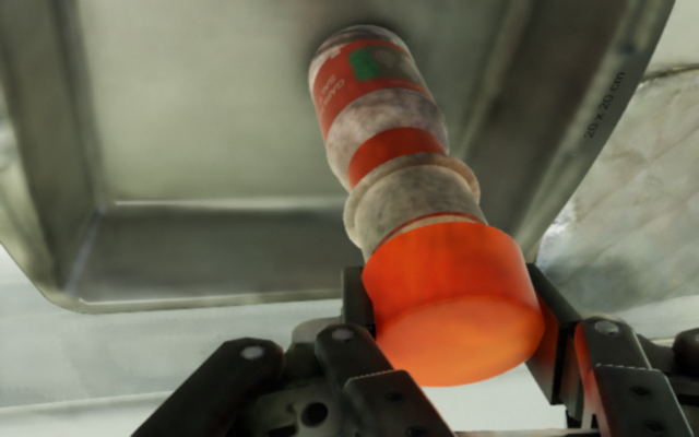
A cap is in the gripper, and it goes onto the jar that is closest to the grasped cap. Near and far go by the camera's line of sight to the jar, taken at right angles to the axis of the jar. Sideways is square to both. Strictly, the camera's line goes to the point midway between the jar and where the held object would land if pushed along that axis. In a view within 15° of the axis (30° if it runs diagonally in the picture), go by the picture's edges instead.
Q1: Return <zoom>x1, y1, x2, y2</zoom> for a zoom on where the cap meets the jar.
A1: <zoom>220, 107, 550, 437</zoom>
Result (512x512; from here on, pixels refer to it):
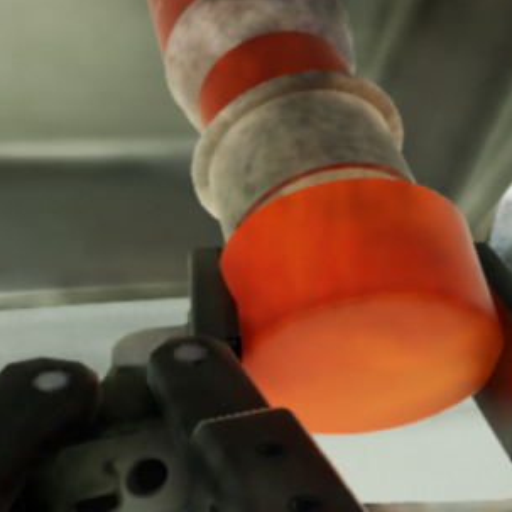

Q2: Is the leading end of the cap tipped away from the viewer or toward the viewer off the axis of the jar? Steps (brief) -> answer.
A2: Leading end at (343, 259)
20 mm back along its center line: (363, 360)
If it were straight, that would be at (381, 352)
The difference has a component of 2.5 px away from the viewer
At about 3.43 px/mm, that's 2.5 / 3.43 = 0.7 mm
Its tail end leans asin(0.7 / 20) = 2° that way, so its leading end points toward the viewer
=> Toward

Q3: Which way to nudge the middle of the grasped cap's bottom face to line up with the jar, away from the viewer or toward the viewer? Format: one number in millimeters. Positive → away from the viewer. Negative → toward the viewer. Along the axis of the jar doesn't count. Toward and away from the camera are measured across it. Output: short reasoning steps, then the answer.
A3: Leading end at (343, 259), jar at (328, 237)
Gap along the axis ≈ 13.0 mm
Pushed straight on, it lands at (321, 207)
Its miss has a component of 30.8 px toward the viewer
Scale that way ≈ 3.47 px/mm
Offset = 30.8 / 3.47 = 8.9 mm
=> +8.9

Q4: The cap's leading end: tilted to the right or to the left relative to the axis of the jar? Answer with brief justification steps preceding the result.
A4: Leading end at (343, 259)
20 mm back along its center line: (363, 360)
If it were straight, that would be at (381, 352)
The difference has a component of 18.9 px to the left
At about 6.31 px/mm, that's 18.9 / 6.31 = 3.0 mm
Its tail end leans asin(3.0 / 20) = 9° that way, so its leading end points to the right
=> Right
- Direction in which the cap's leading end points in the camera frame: [-0.06, -0.74, 0.67]
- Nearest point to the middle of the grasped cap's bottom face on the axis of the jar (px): (349, 289)
